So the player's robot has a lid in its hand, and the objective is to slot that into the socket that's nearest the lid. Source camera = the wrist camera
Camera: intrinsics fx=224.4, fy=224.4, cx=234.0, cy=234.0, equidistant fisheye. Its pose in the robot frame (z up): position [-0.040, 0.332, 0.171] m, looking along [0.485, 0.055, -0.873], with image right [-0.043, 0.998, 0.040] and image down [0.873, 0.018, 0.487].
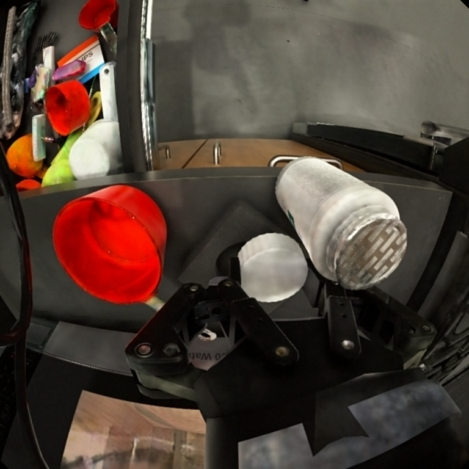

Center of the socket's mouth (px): x=246, y=268
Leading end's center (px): x=269, y=261
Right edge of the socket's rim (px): x=276, y=261
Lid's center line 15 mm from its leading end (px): x=273, y=274
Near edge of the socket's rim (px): x=239, y=242
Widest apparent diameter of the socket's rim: 62 px
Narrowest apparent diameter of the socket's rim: 49 px
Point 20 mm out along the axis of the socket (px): x=248, y=283
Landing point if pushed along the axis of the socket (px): x=267, y=252
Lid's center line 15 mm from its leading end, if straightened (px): x=273, y=274
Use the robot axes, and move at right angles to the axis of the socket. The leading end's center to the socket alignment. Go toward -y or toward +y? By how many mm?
-y, 16 mm
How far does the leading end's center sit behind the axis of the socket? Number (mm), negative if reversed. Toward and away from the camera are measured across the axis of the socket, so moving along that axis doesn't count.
-11
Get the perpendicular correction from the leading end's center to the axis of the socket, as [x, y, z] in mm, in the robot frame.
[15.8, -15.9, 0.0]
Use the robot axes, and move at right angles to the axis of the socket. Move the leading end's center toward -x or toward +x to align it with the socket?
+x
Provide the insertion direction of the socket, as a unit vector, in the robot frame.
[0.00, 0.00, -1.00]
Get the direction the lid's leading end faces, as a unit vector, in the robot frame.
[-0.02, 0.01, -1.00]
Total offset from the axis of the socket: 22 mm
